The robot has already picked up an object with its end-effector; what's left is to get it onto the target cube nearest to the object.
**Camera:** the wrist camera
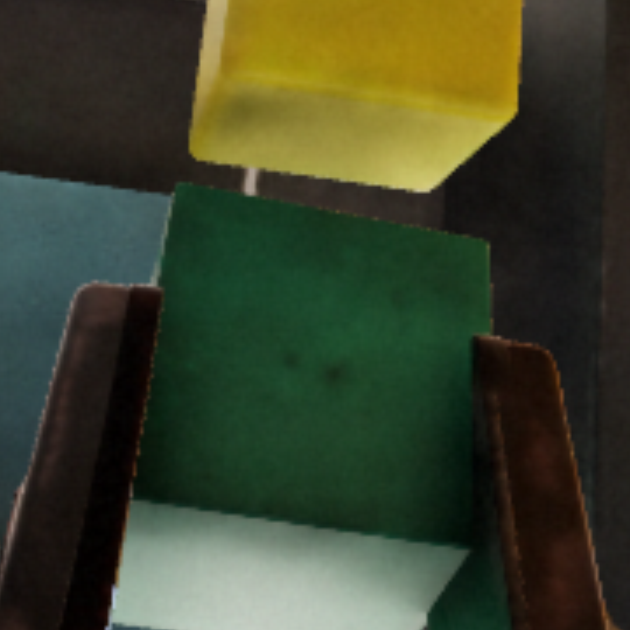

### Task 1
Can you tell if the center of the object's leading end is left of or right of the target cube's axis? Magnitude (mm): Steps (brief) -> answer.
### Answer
Leading end at [301, 291], target cube at [338, 144]
Gap along the axis ≈ 16.1 mm
Pushed straight on, it lands at [316, 136]
Its miss has a component of 22.7 px left
Scale that way ≈ 9.67 px/mm
Offset = 22.7 / 9.67 = 2.3 mm
Answer: Left, 2.3 mm

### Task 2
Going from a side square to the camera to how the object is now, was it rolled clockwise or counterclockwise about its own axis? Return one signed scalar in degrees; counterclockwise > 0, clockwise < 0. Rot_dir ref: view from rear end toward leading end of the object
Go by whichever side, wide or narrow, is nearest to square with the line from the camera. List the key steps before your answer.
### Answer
Across its leading end, its midline runs from [154, 264] to [443, 317]
Square to the camera, that would run from [153, 278] to [449, 304]
So it's rolled about 10° clockwise
Answer: -10

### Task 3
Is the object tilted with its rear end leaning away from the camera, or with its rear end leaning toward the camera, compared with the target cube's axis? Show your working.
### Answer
If it were straight, the object would be seen about 80° from end-on
It's seen about 58° from end-on
Its rear end leans 80 - 58 = 22° toward the camera, so its leading end points away from the camera
Answer: Toward

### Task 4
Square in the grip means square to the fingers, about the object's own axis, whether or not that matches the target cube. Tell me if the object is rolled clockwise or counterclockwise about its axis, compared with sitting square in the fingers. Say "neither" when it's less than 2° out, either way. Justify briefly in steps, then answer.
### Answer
Across its leading end, its midline runs from [154, 264] to [443, 317]
Square in the fingers, that would run from [153, 270] to [446, 312]
So it's rolled about 4° clockwise
Answer: Clockwise

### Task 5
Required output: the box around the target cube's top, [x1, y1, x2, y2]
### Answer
[186, 78, 518, 196]

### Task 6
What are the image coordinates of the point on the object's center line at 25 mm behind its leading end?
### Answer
[279, 539]

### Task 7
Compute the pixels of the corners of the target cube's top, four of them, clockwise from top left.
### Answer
[217, 78], [518, 124], [432, 196], [186, 162]

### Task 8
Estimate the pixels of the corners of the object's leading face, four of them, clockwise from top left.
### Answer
[176, 177], [491, 237], [403, 383], [136, 338]

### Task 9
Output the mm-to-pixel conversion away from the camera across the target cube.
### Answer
2.8

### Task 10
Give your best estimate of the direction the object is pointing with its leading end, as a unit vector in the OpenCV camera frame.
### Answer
[0.05, -0.76, 0.65]

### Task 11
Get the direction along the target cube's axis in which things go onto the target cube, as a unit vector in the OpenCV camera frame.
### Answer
[0.08, -0.94, 0.32]

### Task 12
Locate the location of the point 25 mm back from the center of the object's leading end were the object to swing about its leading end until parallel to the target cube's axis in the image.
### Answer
[276, 559]

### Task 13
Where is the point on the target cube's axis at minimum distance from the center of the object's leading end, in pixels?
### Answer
[324, 297]
